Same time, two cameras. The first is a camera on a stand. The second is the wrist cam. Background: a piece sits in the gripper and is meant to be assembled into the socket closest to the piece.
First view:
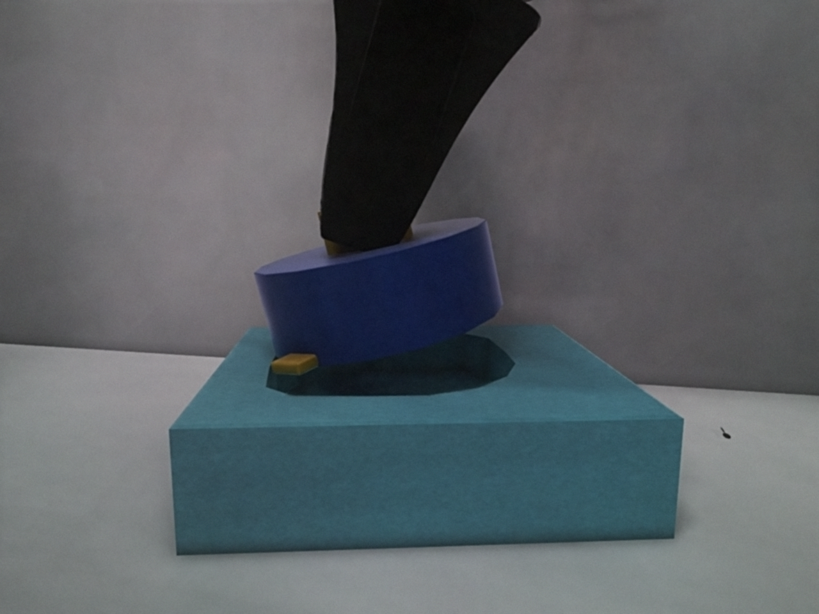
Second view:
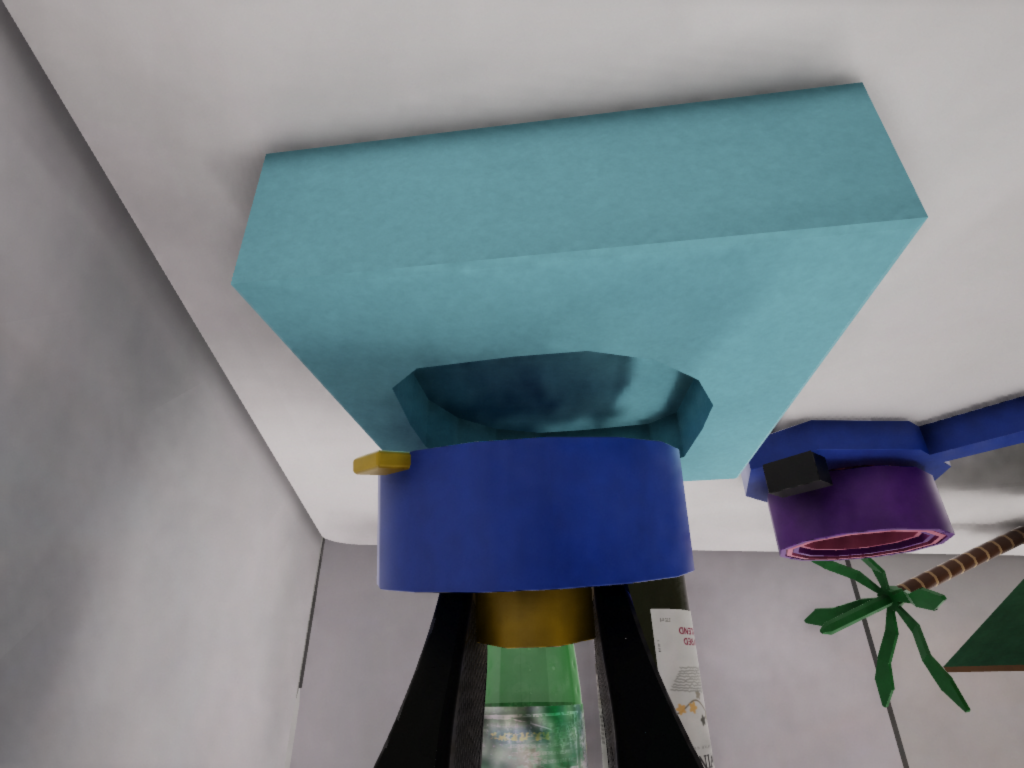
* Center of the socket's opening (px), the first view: (393, 358)
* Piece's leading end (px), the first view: (389, 326)
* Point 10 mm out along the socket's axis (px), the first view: (393, 326)
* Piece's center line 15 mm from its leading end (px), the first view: (378, 280)
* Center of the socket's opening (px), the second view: (559, 427)
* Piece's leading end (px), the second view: (527, 462)
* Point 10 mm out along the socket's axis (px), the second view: (561, 465)
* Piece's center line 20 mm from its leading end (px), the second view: (532, 547)
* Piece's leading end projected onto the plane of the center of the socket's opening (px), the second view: (526, 430)
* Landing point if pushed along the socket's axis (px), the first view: (389, 352)

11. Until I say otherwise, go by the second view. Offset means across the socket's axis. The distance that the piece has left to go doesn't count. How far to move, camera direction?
1 mm toward the camera.

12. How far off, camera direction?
1 mm too far from the camera.

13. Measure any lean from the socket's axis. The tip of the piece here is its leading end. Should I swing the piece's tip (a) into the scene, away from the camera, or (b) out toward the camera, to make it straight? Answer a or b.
a

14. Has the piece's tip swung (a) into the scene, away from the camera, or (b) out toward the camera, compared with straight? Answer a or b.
b

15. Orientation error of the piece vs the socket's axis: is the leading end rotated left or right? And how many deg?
1° left

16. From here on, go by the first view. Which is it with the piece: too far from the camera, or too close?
Too far from the camera, 8 mm.
